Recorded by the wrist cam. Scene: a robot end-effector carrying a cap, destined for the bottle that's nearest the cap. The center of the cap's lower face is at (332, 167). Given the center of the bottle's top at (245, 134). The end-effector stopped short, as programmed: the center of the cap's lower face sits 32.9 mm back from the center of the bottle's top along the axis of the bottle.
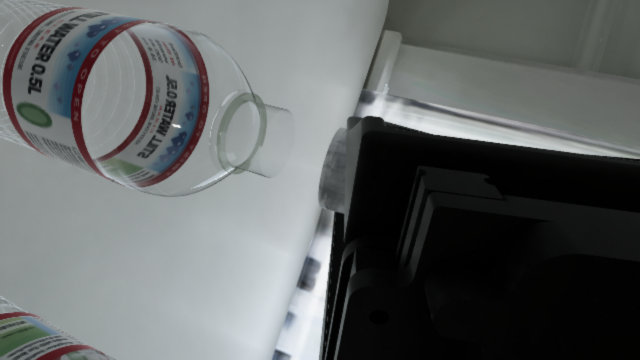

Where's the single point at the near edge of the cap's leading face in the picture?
(322, 165)
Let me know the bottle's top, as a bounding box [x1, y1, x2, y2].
[220, 93, 267, 174]
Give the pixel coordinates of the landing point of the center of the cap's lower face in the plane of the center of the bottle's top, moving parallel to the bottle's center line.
(251, 144)
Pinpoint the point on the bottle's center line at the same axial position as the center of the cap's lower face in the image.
(329, 158)
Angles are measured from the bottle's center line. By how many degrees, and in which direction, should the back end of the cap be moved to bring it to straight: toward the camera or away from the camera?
5°, toward the camera
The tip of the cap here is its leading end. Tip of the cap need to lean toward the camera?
No
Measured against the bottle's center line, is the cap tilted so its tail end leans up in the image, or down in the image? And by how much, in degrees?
up, 2°
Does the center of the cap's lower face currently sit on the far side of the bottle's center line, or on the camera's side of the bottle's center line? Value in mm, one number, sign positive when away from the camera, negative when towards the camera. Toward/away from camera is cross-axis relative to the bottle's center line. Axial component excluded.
5.8
